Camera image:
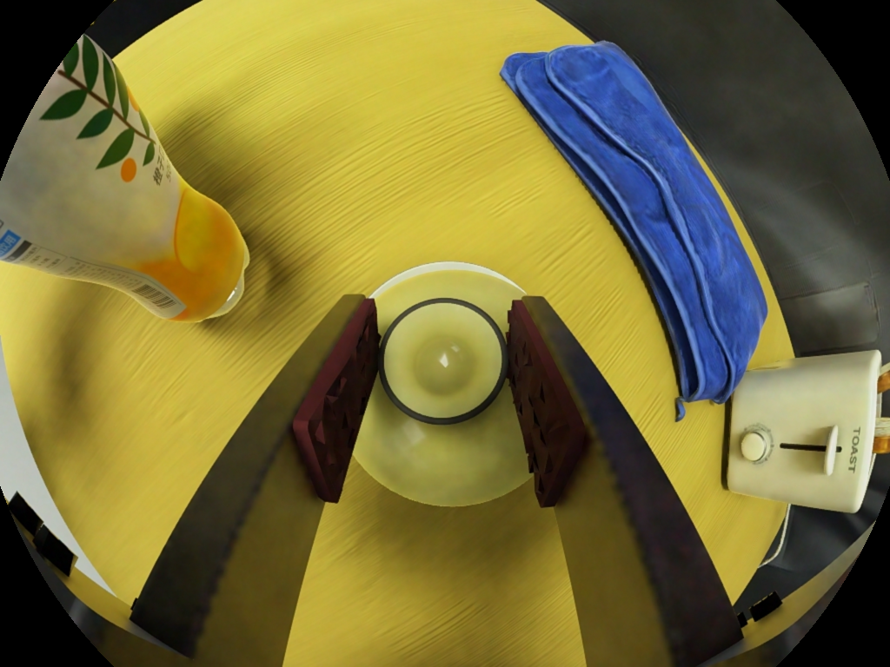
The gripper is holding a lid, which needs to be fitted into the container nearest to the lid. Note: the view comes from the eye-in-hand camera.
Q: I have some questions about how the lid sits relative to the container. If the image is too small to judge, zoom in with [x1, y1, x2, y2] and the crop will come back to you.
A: [220, 170, 650, 600]
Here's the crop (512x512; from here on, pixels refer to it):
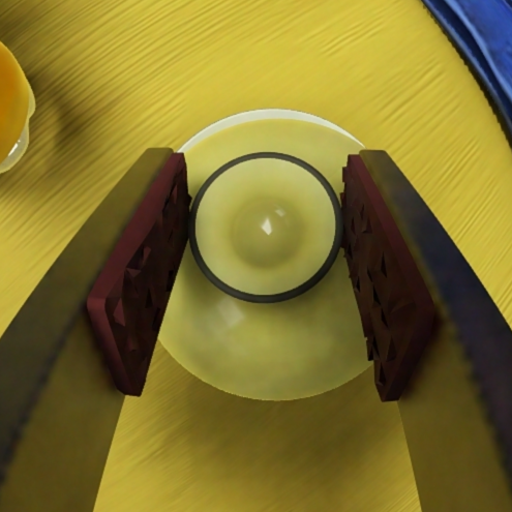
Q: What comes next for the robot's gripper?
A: Swing the lid's back end 15.1° right and 10.8° down in the image, pivoting on its leading end. Move the lid 8.3 mm right and 2.5 mm up in the image. Then guide it straight in.
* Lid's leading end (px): (274, 252)
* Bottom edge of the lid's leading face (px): (272, 399)
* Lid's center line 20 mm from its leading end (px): (268, 236)
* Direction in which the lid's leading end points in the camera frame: [0.08, 0.31, 0.95]
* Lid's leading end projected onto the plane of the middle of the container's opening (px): (258, 250)
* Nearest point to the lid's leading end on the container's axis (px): (306, 242)
